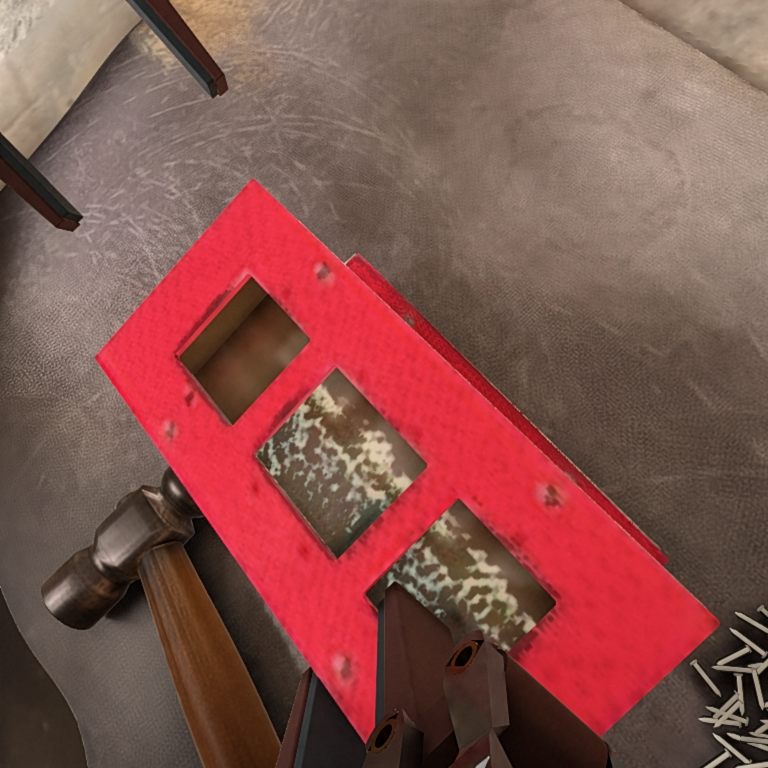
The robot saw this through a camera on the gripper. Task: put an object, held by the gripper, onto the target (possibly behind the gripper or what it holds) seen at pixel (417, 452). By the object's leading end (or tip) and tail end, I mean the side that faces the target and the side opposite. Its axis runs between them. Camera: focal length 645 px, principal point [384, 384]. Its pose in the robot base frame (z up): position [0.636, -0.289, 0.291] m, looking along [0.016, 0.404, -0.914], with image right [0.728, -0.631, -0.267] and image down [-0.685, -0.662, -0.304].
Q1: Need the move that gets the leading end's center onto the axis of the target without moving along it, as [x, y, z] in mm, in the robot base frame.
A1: [11.2, 12.4, 0.0]
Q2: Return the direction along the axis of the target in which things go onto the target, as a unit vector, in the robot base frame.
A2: [0.00, 0.00, -1.00]
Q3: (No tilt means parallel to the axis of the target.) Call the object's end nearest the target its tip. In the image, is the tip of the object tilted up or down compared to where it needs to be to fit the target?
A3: up
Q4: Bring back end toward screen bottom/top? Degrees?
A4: Toward screen top, 4°
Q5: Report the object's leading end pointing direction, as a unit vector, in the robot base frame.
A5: [0.13, -0.01, -0.99]
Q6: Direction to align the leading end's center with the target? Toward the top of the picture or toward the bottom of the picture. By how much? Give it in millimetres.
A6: up, 16.8 mm
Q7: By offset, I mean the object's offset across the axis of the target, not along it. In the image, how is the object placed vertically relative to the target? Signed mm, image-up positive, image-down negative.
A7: -16.8 mm
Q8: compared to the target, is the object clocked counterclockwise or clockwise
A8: counterclockwise
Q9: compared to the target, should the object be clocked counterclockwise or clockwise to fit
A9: clockwise
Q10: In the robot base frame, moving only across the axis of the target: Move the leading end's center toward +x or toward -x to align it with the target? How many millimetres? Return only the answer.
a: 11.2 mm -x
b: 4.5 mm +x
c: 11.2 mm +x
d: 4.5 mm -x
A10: c
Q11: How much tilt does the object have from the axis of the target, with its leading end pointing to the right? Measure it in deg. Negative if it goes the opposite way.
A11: +6
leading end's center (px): [385, 473]
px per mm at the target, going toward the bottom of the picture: 2.4
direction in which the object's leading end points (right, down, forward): [0.36, 0.22, 0.90]
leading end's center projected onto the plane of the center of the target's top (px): [417, 494]
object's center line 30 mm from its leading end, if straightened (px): [358, 454]
